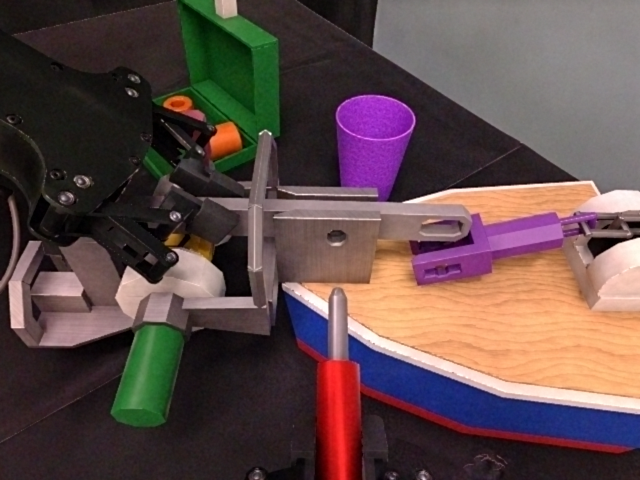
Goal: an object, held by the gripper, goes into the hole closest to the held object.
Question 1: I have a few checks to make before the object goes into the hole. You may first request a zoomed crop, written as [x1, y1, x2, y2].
[210, 180, 420, 390]
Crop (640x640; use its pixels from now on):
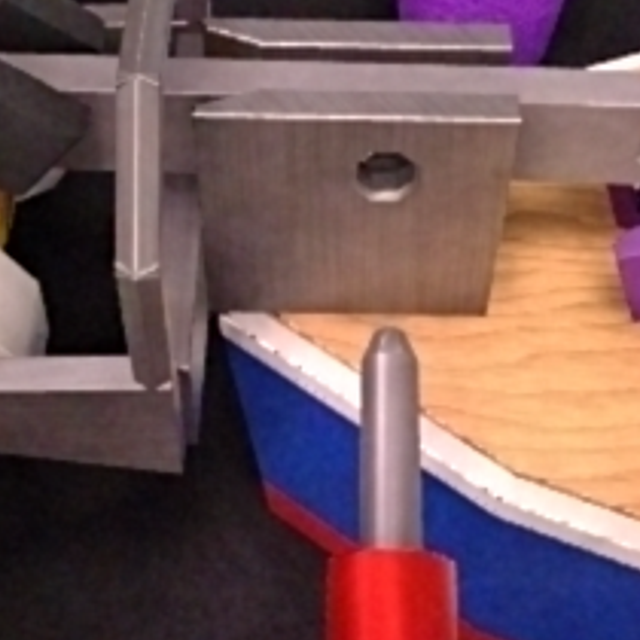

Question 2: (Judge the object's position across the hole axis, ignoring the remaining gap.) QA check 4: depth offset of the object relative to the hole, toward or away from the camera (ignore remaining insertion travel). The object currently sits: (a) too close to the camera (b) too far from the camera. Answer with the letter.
a

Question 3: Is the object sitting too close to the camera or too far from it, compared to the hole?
Too close

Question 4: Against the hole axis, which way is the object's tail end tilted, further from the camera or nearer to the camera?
Further

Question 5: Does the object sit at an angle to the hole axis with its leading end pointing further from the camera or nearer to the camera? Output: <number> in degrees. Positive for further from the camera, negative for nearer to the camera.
-9

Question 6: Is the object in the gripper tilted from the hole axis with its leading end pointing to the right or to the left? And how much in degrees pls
Right, 1°
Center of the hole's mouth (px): (386, 176)
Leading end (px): (389, 332)
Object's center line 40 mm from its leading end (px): (390, 619)
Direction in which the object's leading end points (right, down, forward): [0.02, -0.85, 0.53]
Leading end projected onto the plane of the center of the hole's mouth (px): (386, 163)
